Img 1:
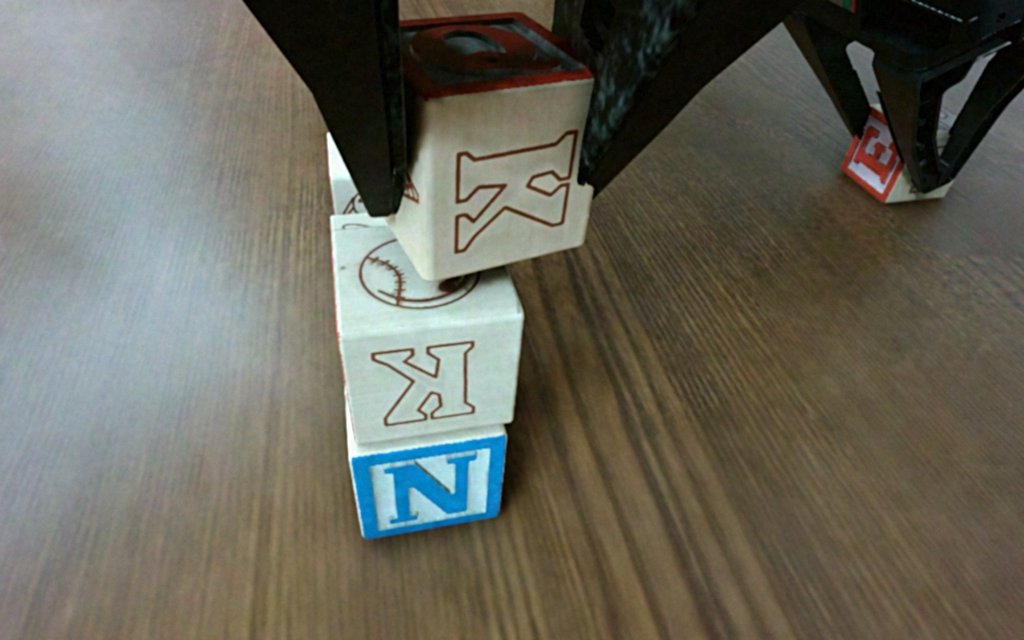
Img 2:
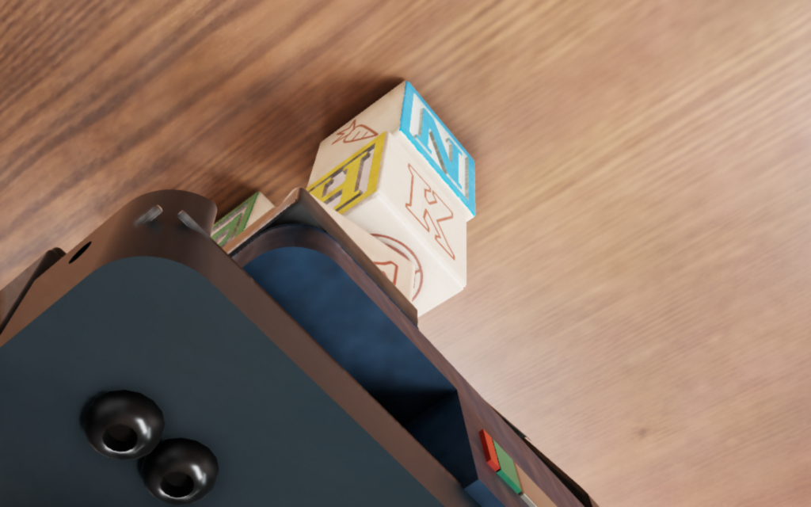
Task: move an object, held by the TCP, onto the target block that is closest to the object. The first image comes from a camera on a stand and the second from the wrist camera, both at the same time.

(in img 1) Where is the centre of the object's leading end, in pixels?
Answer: [472, 218]

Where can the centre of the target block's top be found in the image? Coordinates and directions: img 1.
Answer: [421, 266]

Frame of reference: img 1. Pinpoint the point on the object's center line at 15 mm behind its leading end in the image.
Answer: [476, 139]

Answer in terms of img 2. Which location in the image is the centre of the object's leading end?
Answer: [317, 272]

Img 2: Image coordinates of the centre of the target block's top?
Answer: [370, 276]

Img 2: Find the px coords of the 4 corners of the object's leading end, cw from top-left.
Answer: [297, 182], [418, 265], [335, 352], [219, 279]

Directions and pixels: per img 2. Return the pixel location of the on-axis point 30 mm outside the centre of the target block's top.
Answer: [355, 368]

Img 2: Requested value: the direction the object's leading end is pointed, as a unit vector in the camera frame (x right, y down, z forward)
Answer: [0.07, -0.54, 0.84]

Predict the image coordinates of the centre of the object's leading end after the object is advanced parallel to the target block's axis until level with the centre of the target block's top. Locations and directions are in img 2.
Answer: [321, 257]

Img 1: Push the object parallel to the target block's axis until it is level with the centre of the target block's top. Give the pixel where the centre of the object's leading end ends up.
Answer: [471, 245]

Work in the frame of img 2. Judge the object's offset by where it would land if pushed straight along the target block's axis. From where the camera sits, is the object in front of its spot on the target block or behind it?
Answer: in front

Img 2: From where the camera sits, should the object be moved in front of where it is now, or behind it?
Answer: behind

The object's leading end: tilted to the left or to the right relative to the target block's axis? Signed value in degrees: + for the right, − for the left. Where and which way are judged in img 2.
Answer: 1

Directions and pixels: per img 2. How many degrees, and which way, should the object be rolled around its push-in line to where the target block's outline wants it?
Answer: 13° clockwise.

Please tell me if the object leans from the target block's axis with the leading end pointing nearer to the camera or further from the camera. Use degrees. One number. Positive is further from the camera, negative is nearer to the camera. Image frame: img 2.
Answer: 0
